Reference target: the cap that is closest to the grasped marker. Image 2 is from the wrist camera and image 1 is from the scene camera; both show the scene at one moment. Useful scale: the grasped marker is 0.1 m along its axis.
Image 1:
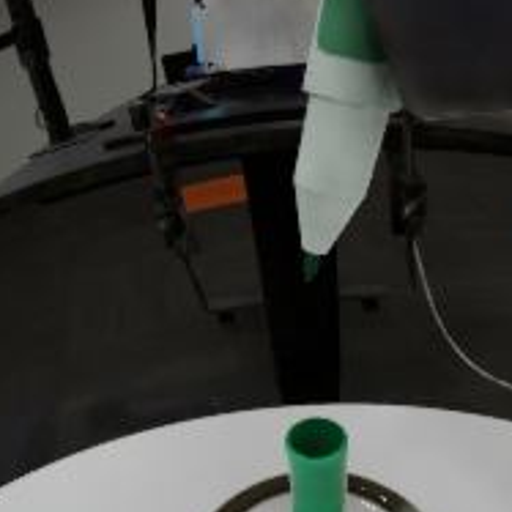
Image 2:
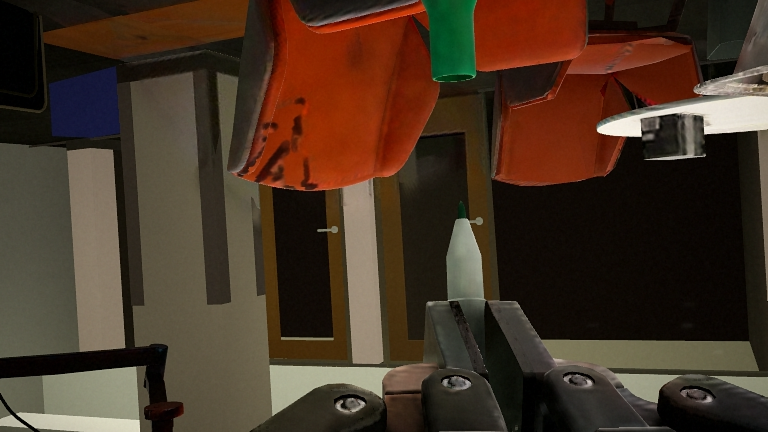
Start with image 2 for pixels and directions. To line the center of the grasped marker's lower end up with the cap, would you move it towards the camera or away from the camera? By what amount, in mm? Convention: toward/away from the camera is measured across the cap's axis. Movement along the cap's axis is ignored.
0.1 mm away
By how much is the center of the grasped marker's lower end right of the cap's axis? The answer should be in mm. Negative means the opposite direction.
0.1
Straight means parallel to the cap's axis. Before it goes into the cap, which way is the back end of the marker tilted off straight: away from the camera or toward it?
The back end is tilted 14.5° toward the camera.
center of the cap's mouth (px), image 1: (316, 437)
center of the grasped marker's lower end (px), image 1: (307, 283)
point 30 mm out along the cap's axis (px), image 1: (305, 281)
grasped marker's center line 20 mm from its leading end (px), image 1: (341, 138)
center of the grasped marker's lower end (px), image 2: (460, 199)
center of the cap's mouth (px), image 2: (454, 78)
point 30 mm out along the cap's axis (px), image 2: (460, 201)
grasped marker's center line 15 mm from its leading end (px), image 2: (463, 260)
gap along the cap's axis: 29.7 mm
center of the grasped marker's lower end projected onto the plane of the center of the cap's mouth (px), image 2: (454, 77)
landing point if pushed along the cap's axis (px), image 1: (316, 438)
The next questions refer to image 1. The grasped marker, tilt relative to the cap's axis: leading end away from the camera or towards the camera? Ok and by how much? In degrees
0.4° away
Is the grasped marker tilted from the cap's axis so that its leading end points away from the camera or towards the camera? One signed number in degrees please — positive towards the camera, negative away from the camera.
-0.4
